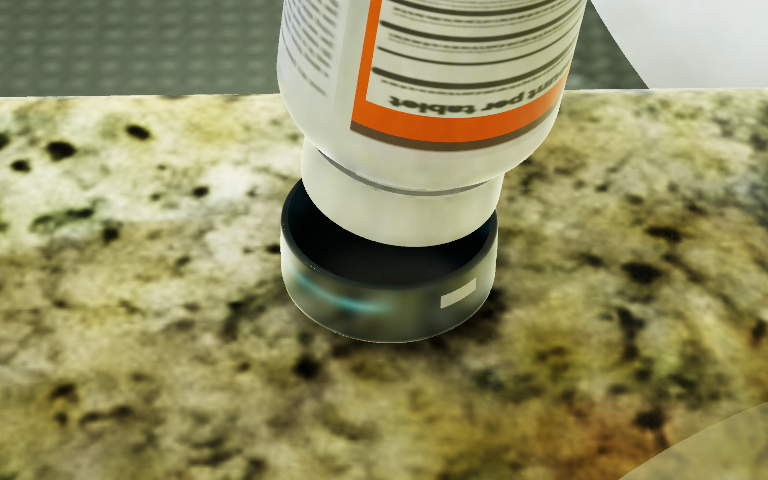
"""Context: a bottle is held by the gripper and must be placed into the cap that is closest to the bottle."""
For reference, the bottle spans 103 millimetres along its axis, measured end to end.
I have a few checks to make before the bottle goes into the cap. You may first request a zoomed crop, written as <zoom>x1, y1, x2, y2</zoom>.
<zoom>150, 0, 560, 410</zoom>
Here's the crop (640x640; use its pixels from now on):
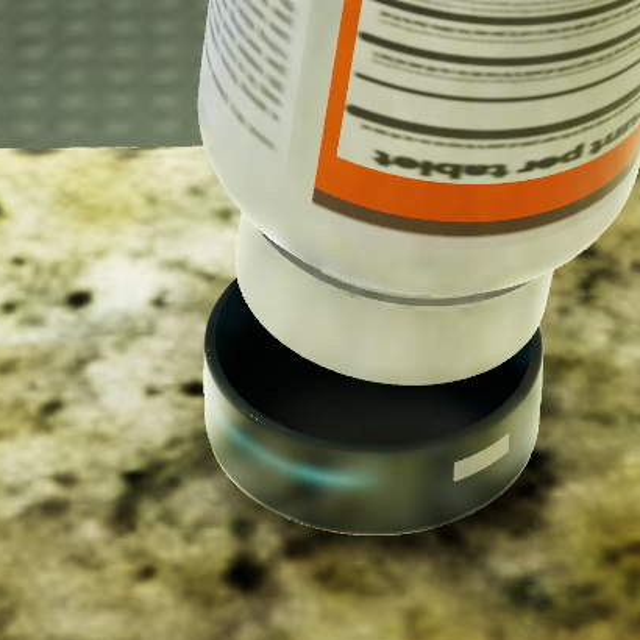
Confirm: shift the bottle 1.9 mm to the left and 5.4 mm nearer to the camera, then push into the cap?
No. Swing the bottle's back end 6.6° to the left and 2.9° further from the camera, pivoting on its lower end. Then make that move, and push it straight in.
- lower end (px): (391, 273)
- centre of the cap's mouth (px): (373, 337)
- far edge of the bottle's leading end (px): (394, 170)
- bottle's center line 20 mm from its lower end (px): (415, 145)
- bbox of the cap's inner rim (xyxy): [214, 237, 531, 445]
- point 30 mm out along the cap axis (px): (378, 134)
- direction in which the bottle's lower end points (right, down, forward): [-0.13, 0.71, 0.70]
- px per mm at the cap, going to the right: 8.5
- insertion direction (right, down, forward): [-0.02, 0.75, 0.66]
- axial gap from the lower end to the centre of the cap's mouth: 5.3 mm
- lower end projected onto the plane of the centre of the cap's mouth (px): (390, 308)
